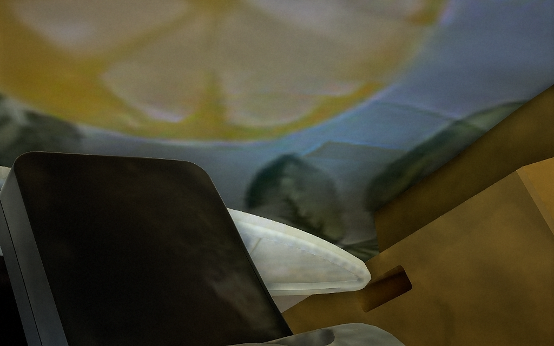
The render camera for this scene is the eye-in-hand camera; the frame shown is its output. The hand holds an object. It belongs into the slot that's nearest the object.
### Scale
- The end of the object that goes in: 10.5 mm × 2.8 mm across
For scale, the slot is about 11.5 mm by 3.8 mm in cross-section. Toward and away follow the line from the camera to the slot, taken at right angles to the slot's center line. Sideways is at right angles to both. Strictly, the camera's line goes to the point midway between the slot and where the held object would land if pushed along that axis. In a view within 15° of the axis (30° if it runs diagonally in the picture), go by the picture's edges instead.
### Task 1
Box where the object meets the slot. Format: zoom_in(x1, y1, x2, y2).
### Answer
zoom_in(210, 76, 480, 346)
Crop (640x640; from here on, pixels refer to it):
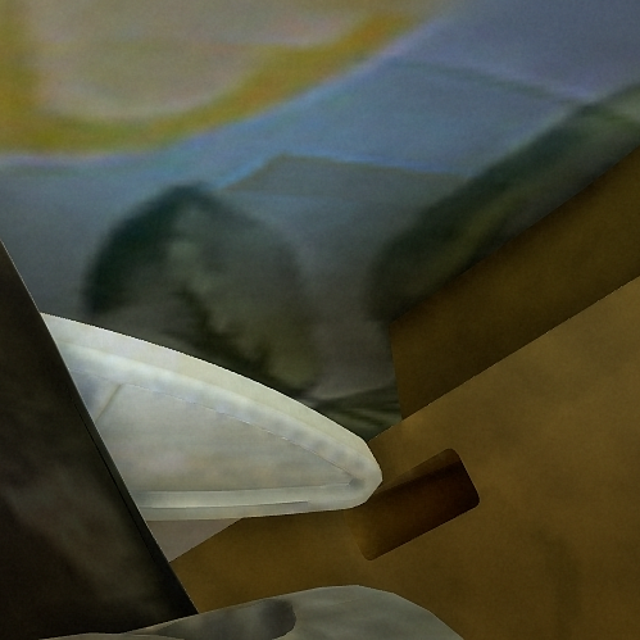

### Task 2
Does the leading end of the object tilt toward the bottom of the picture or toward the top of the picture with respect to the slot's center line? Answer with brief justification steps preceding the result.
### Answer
Leading end at (367, 475)
10 mm back along its center line: (239, 453)
If it were straight, that would be at (248, 522)
The difference has a component of 67.0 px toward the top of the picture
At about 17.77 px/mm, that's 67.0 / 17.77 = 3.8 mm
Its back end leans asin(3.8 / 10) = 22° that way, so its leading end points toward the bottom of the picture
So: Down

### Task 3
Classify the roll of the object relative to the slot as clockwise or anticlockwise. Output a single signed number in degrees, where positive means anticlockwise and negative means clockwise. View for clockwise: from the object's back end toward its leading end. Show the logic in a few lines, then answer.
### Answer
Across its leading end, its midline runs from (350, 498) to (385, 453)
Matched to the slot, that would run from (346, 487) to (390, 464)
So it's rolled about 23° anticlockwise
So: 23

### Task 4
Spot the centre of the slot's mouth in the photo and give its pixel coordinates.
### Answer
(408, 506)

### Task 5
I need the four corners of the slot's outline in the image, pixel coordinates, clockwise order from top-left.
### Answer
(340, 509), (453, 444), (482, 503), (366, 563)

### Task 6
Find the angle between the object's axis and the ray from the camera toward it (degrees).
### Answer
48 deg

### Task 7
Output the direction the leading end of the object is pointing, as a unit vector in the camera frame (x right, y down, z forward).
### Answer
[0.81, 0.21, 0.55]

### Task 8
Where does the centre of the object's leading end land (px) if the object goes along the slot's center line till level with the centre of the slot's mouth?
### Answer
(399, 463)

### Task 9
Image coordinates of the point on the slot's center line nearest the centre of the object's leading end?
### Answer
(377, 519)
